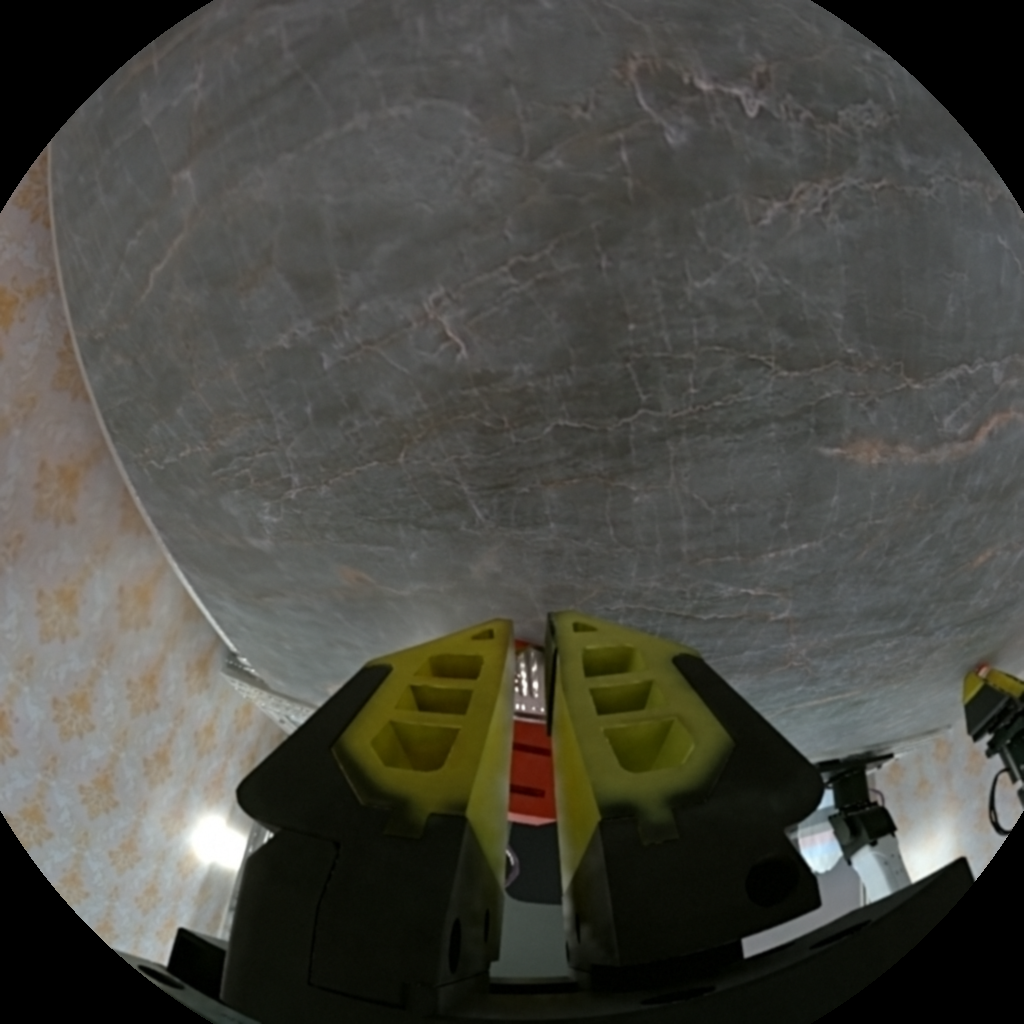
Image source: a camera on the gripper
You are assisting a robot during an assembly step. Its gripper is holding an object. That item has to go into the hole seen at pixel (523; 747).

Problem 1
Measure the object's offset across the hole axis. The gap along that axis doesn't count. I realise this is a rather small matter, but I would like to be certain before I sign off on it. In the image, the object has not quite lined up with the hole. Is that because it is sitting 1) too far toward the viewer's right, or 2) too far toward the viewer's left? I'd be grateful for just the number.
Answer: 2
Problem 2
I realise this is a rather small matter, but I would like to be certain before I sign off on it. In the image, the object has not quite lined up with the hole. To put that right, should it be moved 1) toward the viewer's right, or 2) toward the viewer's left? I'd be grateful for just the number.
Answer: 1
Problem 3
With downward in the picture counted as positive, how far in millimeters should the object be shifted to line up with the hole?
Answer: -4.3 mm
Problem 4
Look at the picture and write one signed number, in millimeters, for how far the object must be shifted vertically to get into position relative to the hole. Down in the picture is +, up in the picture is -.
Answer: -4.3 mm
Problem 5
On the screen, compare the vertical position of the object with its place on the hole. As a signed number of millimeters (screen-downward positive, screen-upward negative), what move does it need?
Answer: -4.3 mm
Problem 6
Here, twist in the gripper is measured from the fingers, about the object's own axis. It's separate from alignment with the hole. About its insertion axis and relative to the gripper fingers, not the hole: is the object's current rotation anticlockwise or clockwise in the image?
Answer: clockwise
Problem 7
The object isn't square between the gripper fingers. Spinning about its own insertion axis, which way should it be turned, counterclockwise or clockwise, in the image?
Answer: counterclockwise
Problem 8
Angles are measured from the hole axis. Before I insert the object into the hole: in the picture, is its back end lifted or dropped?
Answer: Lifted
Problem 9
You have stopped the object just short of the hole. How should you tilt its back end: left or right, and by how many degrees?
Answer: Right, 15°
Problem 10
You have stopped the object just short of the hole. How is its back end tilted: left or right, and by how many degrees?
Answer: Left, 15°
